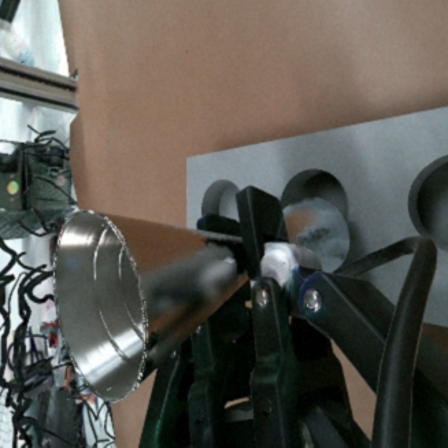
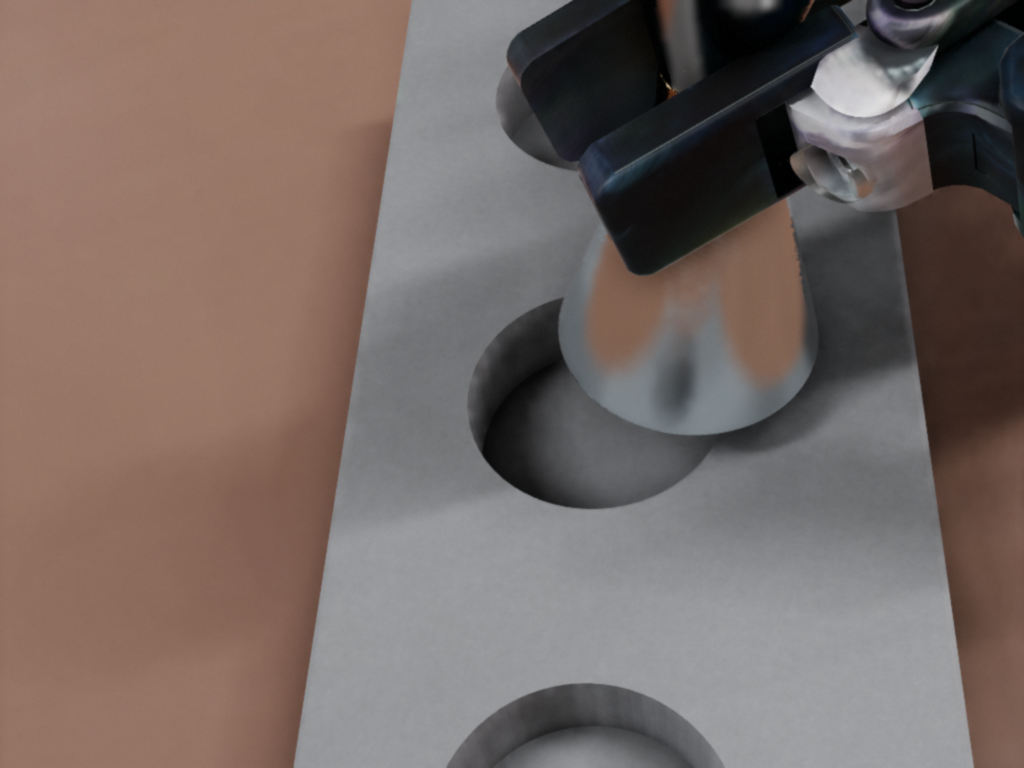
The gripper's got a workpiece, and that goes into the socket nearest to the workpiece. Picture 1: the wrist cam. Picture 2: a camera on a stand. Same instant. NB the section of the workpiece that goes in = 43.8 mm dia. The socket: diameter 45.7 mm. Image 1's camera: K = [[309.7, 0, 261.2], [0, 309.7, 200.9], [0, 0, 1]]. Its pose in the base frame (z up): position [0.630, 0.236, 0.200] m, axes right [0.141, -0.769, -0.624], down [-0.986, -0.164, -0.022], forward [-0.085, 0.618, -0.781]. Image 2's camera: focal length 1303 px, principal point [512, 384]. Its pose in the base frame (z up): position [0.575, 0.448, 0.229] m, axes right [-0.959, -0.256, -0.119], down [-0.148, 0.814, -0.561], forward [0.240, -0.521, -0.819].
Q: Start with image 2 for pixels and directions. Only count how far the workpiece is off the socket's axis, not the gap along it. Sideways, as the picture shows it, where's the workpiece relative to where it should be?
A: Too far right
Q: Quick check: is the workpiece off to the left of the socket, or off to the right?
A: It's off to the right.
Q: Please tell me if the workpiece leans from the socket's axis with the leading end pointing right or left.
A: left
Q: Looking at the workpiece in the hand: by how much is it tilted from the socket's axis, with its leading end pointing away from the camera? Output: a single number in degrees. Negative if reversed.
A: -1
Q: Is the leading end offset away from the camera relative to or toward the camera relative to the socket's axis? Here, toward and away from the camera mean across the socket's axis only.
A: away
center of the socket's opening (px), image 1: [311, 207]
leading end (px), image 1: [311, 236]
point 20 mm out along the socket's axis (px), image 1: [293, 207]
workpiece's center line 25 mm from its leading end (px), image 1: [287, 243]
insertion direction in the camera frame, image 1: [0.62, 0.02, 0.78]
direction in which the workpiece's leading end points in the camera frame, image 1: [0.60, -0.05, 0.80]
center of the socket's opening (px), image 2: [595, 394]
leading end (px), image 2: [687, 328]
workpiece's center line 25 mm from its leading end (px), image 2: [698, 228]
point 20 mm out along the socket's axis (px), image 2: [587, 326]
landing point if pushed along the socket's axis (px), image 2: [687, 365]
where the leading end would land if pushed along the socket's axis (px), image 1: [320, 235]
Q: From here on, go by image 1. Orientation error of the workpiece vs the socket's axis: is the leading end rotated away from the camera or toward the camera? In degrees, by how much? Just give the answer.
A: 1 degree away
